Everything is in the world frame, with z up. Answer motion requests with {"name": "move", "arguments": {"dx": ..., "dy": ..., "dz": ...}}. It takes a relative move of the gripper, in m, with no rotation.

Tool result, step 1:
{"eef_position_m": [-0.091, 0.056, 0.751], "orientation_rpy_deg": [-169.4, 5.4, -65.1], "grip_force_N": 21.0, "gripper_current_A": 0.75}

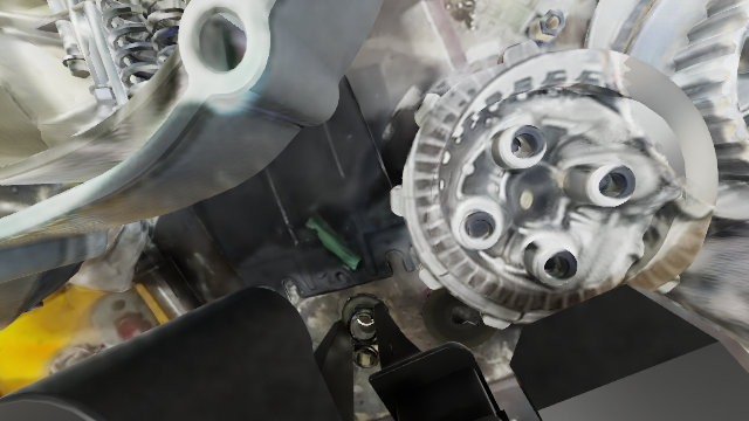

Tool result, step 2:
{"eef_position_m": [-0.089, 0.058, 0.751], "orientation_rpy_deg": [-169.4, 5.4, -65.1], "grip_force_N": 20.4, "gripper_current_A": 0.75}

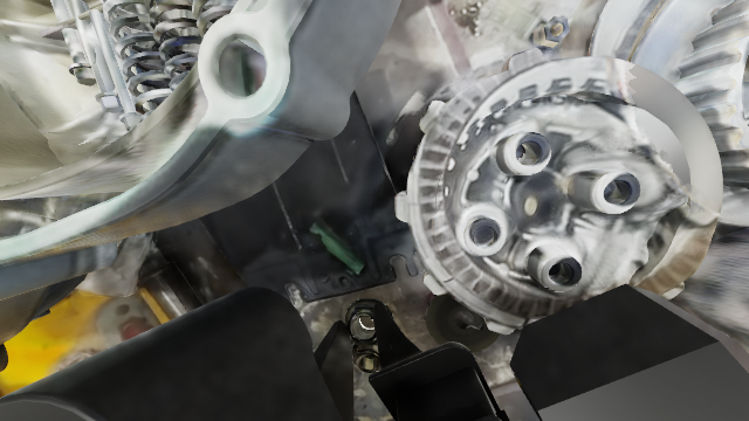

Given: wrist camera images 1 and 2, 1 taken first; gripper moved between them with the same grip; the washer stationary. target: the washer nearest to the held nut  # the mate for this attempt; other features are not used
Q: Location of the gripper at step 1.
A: [-0.091, 0.056, 0.751]
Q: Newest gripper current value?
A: 0.75 A
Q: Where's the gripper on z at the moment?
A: 0.751 m
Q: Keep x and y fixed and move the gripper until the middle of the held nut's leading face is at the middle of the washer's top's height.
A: {"name": "move", "arguments": {"dx": 0.000, "dy": 0.000, "dz": -0.006}}
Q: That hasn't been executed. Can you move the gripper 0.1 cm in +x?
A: {"name": "move", "arguments": {"dx": 0.001, "dy": 0.000, "dz": 0.000}}
